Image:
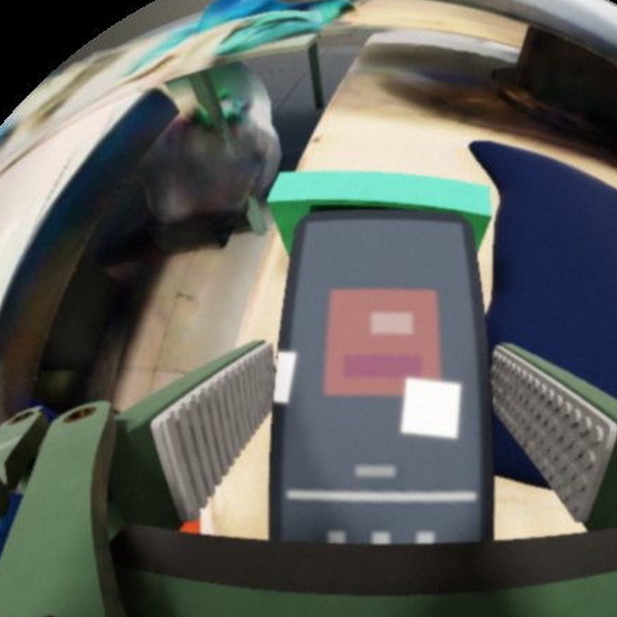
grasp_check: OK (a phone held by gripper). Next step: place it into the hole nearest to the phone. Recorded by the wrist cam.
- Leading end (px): (384, 213)
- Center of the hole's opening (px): (384, 216)
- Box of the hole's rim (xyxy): [308, 205, 463, 233]
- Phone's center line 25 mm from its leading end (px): (383, 256)
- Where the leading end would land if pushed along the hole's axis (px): (390, 181)
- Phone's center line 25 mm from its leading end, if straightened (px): (377, 255)
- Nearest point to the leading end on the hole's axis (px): (379, 248)
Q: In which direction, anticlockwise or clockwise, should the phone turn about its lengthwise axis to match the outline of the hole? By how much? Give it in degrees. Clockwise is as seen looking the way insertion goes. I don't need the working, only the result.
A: Anticlockwise, 0.1°
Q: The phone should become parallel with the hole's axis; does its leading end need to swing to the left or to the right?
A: Right
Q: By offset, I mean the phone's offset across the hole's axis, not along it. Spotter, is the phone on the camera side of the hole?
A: Yes
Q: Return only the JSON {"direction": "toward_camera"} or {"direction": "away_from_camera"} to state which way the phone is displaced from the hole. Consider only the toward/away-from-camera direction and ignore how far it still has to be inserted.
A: {"direction": "toward_camera"}
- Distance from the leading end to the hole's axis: 25.4 mm
